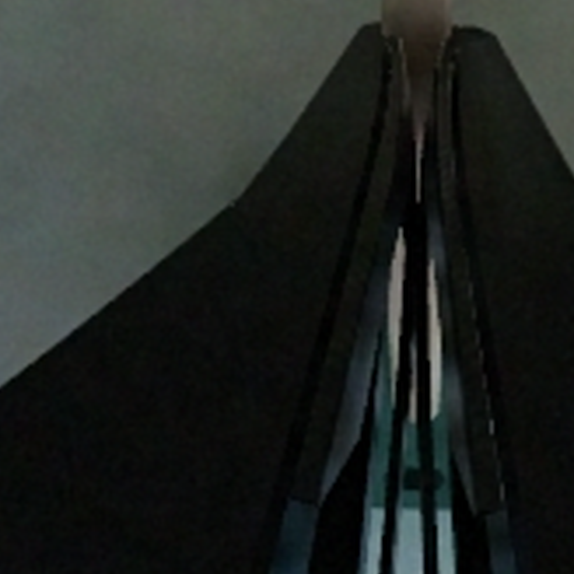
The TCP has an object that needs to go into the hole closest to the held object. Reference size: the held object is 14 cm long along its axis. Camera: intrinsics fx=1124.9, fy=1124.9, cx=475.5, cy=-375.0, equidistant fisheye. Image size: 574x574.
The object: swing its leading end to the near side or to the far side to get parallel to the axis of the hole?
near side

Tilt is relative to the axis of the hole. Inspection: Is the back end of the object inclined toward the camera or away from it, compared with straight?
The back end is inclined 4° toward the camera.

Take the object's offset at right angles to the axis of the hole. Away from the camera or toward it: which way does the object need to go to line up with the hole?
toward

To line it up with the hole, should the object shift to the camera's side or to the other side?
the camera's side

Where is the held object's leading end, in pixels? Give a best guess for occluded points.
(415, 419)

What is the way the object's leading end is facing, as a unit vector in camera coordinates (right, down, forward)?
[-0.04, 0.91, 0.41]

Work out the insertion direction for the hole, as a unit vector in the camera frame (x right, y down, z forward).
[-0.04, 0.94, 0.35]

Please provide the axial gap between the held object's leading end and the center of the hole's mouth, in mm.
9

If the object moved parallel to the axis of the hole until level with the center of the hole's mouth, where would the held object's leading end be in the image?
(415, 448)

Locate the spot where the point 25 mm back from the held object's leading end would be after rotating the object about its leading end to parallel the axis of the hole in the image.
(417, 322)
